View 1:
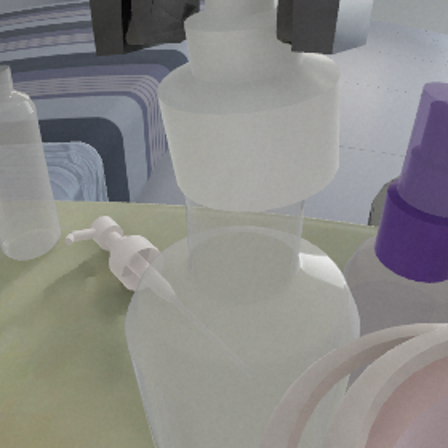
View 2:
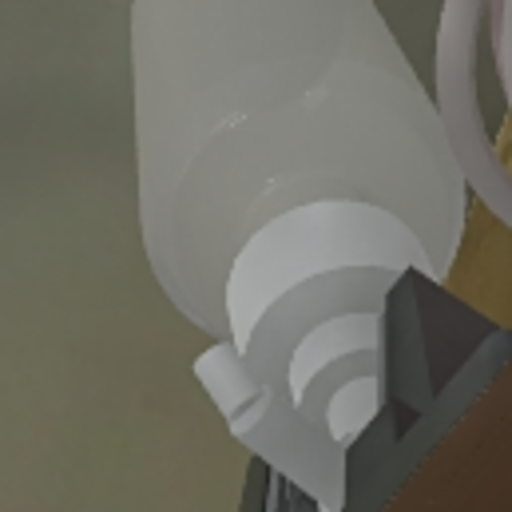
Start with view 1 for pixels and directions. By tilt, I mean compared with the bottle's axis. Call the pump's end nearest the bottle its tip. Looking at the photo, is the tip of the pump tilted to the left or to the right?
To the right.
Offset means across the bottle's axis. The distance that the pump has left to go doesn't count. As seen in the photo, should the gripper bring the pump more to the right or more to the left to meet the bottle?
It should bring it more to the left.
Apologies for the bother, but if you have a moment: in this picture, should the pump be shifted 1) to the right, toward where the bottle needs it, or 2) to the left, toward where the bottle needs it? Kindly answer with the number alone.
2
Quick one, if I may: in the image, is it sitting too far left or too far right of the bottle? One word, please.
right
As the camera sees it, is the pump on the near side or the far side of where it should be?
the far side
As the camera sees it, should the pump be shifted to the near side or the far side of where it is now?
the near side
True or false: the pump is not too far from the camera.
False
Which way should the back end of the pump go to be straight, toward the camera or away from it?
Away from the camera, by 3°.
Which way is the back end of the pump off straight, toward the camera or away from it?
Toward the camera, by 3°.
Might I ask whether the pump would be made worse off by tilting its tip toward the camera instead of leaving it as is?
No
